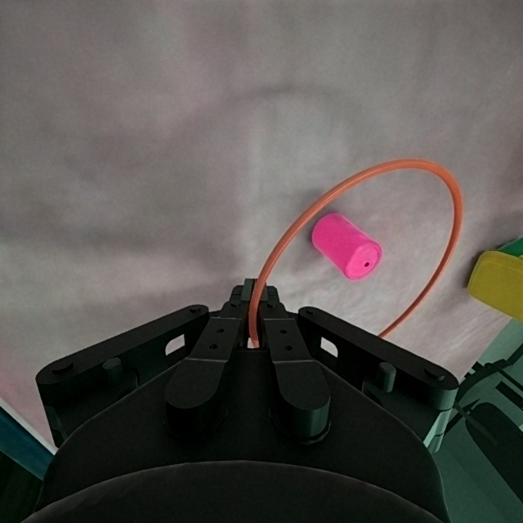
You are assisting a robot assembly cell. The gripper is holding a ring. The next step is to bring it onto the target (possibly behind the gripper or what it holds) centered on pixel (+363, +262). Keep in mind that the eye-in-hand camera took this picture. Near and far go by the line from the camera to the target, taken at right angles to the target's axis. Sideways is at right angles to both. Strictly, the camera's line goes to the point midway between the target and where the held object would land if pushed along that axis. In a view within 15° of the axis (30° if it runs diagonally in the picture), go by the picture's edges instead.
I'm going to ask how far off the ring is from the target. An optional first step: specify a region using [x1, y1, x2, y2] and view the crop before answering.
[180, 80, 480, 380]
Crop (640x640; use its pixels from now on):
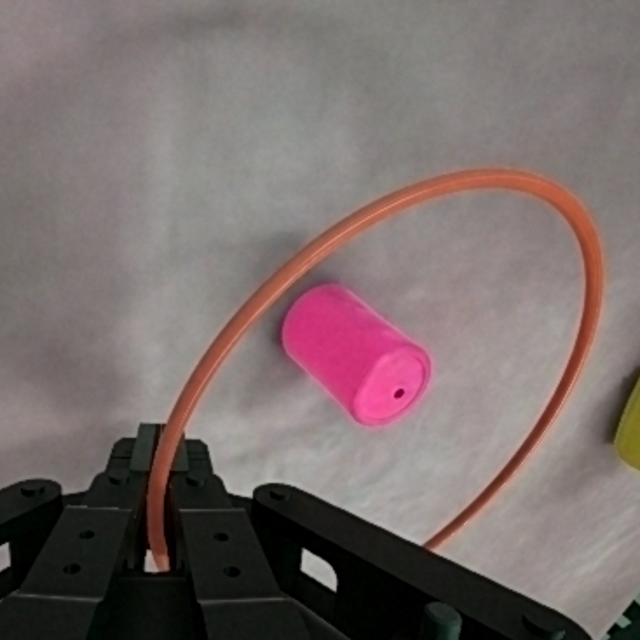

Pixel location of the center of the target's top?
(392, 389)

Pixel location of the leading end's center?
(385, 442)

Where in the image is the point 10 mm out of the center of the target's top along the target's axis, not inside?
(417, 407)

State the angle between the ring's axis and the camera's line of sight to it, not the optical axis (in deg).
59°

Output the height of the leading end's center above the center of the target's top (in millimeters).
9 mm

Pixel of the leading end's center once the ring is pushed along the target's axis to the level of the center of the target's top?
(364, 423)

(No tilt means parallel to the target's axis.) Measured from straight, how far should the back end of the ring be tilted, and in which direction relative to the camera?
3°, toward the camera

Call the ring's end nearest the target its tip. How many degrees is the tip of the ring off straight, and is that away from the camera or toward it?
3°, toward the camera

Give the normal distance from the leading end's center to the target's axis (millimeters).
13 mm
